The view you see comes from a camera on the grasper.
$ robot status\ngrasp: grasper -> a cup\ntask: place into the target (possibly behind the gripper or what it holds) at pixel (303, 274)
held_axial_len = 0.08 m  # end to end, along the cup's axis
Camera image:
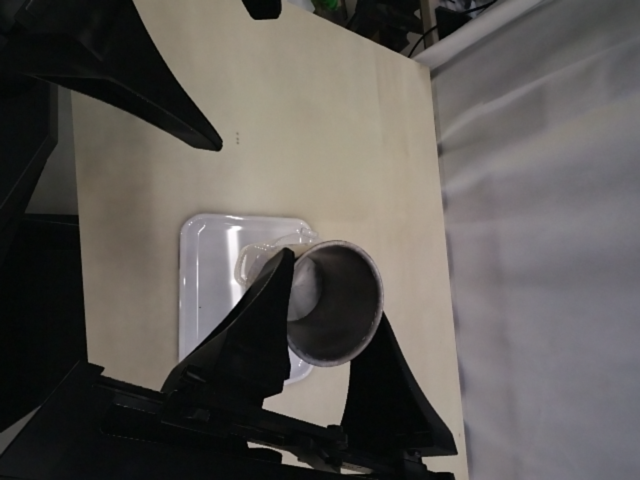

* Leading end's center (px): (286, 284)
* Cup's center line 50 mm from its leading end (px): (313, 293)
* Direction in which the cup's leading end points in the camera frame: [-0.49, 0.05, 0.87]
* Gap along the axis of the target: 3.9 mm
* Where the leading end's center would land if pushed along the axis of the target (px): (285, 284)
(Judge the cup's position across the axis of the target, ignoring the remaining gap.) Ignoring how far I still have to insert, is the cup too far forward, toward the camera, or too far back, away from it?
It's too far forward.
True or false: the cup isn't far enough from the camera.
True
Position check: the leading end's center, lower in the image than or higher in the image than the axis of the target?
Lower
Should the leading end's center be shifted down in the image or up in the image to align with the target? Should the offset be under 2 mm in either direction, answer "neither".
Up
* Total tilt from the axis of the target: 1°
